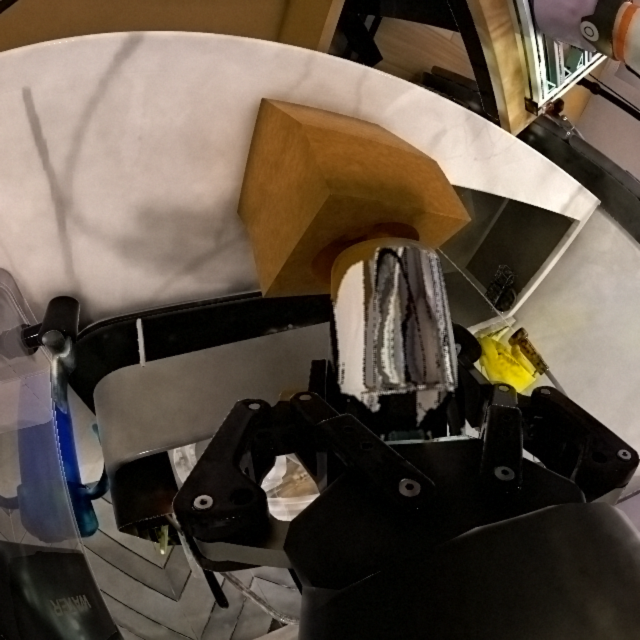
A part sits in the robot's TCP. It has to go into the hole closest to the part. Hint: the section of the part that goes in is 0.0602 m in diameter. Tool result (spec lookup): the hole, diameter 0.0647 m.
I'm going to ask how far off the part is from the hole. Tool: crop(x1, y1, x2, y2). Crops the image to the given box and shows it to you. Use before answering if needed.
crop(240, 180, 580, 520)
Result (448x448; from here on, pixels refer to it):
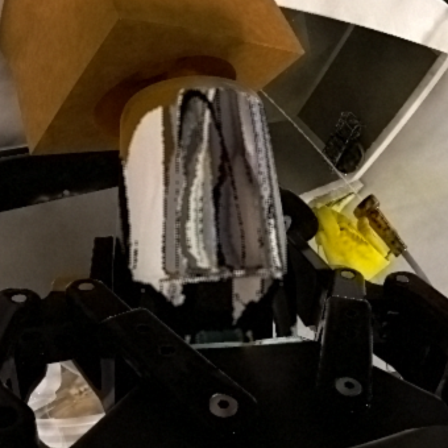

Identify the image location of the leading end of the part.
(191, 105)

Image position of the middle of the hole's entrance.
(165, 101)

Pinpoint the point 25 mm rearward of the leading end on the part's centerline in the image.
(196, 164)

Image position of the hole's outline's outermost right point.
(236, 74)

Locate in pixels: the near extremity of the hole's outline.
(149, 66)

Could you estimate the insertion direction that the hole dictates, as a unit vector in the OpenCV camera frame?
[-0.27, -0.92, 0.30]

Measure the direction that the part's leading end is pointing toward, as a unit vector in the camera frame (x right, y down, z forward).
[-0.01, -0.97, 0.26]

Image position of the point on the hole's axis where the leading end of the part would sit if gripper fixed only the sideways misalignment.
(172, 118)

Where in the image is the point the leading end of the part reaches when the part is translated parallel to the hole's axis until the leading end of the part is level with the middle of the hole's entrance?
(184, 88)

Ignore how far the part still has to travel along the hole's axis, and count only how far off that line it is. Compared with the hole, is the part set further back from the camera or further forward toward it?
Further forward

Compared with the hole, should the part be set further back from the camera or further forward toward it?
Further back

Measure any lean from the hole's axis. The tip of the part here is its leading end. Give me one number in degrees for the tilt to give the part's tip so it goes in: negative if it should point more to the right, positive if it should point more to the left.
+15°

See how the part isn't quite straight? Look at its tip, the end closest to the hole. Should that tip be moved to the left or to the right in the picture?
Left

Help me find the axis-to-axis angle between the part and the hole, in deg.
15
